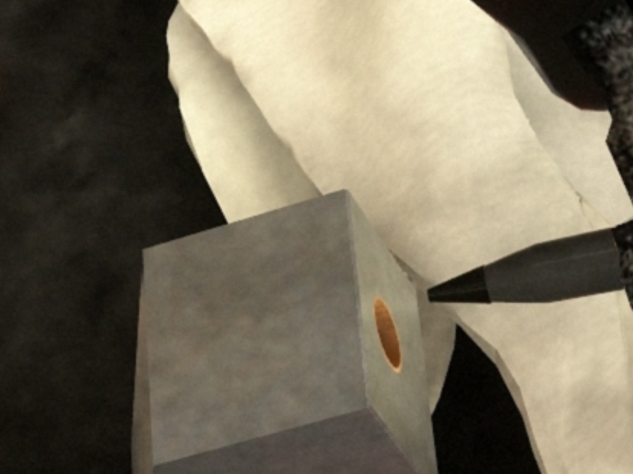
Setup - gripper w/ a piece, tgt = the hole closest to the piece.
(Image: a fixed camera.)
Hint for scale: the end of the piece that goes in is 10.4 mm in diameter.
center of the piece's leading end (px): (428, 295)
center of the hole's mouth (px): (387, 333)
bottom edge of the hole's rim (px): (397, 368)
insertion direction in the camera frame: [-0.91, 0.27, 0.31]
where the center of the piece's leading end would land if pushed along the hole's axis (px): (373, 311)
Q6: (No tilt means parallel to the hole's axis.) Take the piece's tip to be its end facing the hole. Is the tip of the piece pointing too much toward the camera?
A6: Yes
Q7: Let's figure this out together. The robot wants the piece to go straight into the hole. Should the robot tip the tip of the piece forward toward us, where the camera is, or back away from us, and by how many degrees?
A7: Back away from us, 6.6 degrees.
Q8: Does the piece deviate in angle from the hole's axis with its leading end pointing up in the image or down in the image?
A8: up
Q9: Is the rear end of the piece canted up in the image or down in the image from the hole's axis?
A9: down
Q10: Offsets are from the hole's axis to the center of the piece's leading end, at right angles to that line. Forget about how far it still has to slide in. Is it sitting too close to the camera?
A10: Yes
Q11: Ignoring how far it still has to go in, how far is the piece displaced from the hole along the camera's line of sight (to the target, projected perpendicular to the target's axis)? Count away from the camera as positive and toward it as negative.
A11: -5.2 mm
